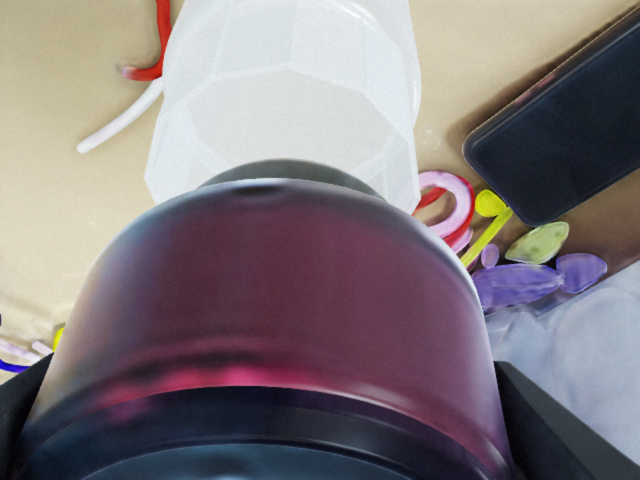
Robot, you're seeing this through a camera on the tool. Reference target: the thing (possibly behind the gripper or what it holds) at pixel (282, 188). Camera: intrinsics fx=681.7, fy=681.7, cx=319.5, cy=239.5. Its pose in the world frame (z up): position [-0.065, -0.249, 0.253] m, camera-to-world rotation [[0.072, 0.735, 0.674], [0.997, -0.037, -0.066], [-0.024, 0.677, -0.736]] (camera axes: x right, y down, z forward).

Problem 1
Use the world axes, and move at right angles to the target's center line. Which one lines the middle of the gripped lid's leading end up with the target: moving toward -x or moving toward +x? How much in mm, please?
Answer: 1 mm -x
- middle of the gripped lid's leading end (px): (290, 249)
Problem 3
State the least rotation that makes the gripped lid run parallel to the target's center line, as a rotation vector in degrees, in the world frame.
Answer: [0, 4, 0]
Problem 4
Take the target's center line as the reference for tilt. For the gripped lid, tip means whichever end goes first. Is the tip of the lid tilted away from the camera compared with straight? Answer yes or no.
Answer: yes
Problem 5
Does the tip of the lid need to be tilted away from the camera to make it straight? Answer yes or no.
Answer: no
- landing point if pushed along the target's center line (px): (295, 190)
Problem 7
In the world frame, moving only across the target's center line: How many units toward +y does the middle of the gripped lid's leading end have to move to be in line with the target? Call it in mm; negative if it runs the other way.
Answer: -3
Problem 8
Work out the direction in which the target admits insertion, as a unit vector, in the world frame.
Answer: [0.00, 0.00, -1.00]
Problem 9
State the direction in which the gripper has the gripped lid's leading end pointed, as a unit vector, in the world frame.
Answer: [0.06, 0.00, -1.00]
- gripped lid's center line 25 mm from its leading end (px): (282, 340)
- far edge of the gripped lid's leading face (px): (282, 328)
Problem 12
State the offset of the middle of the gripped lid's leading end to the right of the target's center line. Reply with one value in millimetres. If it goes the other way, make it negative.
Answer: 3
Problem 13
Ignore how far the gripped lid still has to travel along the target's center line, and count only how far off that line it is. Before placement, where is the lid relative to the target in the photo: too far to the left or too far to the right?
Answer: It's too far to the right.
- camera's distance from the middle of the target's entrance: 15.4 cm
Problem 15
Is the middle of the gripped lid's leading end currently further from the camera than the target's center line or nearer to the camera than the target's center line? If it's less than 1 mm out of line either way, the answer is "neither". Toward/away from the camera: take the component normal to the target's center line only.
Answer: neither
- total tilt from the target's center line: 3.7°
